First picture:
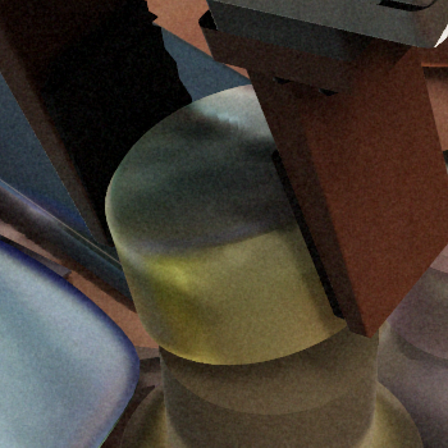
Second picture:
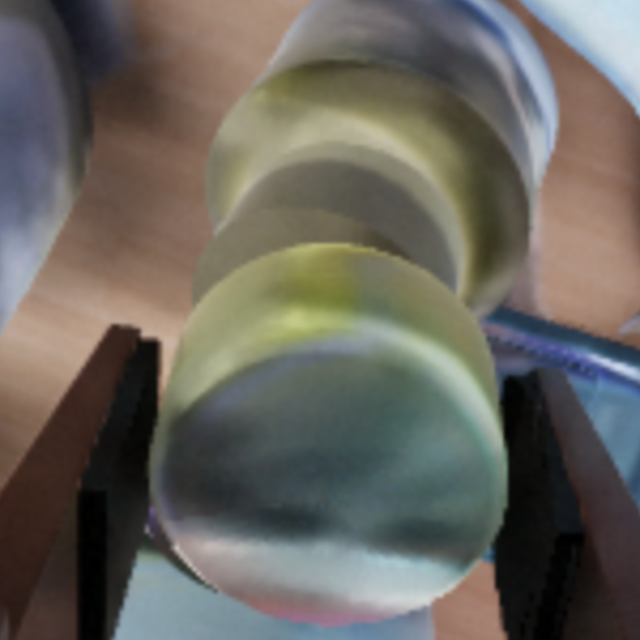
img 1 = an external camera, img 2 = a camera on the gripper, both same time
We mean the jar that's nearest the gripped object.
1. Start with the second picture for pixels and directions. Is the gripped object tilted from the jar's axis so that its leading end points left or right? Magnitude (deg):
Left, 10°
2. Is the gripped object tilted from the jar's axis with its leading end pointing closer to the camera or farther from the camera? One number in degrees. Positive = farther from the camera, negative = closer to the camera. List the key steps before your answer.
Leading end at [333, 395]
20 mm back along its center line: [328, 484]
If it were straight, that would be at [295, 493]
The difference has a component of 17.5 px closer to the camera
At about 5.37 px/mm, that's 17.5 / 5.37 = 3.3 mm
Its rear end leans asin(3.3 / 20) = 9° that way, so its leading end points farther from the camera
Answer: 9
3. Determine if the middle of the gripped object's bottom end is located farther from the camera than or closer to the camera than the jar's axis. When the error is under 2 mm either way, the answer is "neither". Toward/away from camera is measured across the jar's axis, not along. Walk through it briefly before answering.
The second picture: leading end at [333, 395], jar at [314, 320]
The first picture: leading end at [268, 264], jar at [269, 332]
Let g be the gap along the axis, d the offset away from the second picture's camera, and s the offset to the right in the second picture
s ≈ 6.7 mm
In the second picture it looks 8.8 mm out along the axis: 0.63 g + 0.78 d - 0.03 s = 8.8
In the first picture it looks 0.0 mm across the axis (right is positive): 0.79 d - 0.61 s = 0.0
Solving: g = 7.9 mm, d = 5.2 mm
Answer: Farther
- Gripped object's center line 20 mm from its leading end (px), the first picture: [238, 174]
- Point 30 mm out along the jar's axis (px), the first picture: [267, 196]
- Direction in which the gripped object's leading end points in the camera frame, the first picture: [0.22, 0.79, 0.58]
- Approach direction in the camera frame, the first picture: [-0.02, 0.79, 0.61]
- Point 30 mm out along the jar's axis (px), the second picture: [252, 458]
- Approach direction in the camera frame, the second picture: [0.26, -0.56, 0.78]
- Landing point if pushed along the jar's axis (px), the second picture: [345, 363]
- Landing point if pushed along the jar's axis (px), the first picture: [268, 298]
